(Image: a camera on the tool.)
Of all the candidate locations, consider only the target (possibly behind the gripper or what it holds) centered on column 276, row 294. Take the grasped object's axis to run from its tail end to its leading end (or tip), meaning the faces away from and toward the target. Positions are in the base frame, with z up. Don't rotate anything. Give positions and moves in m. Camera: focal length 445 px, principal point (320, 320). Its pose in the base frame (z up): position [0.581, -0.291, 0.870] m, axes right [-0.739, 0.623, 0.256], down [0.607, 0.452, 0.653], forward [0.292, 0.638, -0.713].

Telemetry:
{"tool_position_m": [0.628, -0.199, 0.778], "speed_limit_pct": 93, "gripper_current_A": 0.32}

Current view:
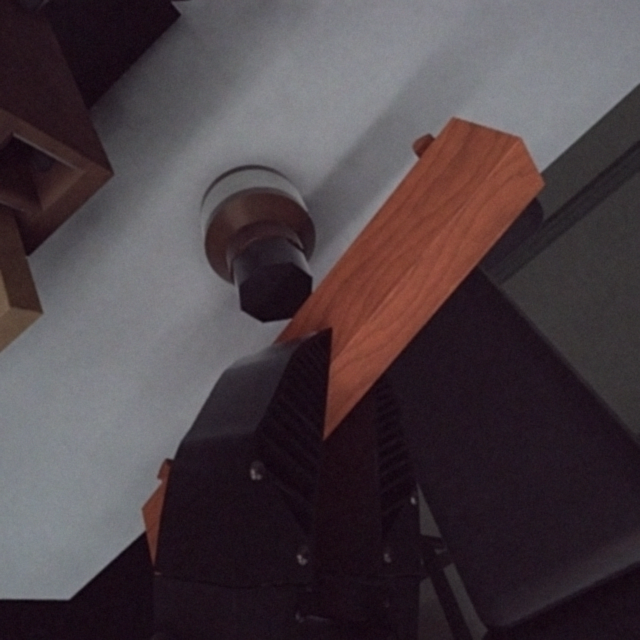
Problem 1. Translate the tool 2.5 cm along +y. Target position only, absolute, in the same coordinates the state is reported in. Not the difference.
[0.628, -0.174, 0.778]

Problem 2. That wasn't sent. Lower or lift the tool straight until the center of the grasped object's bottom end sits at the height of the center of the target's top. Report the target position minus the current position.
[0.000, 0.000, -0.024]
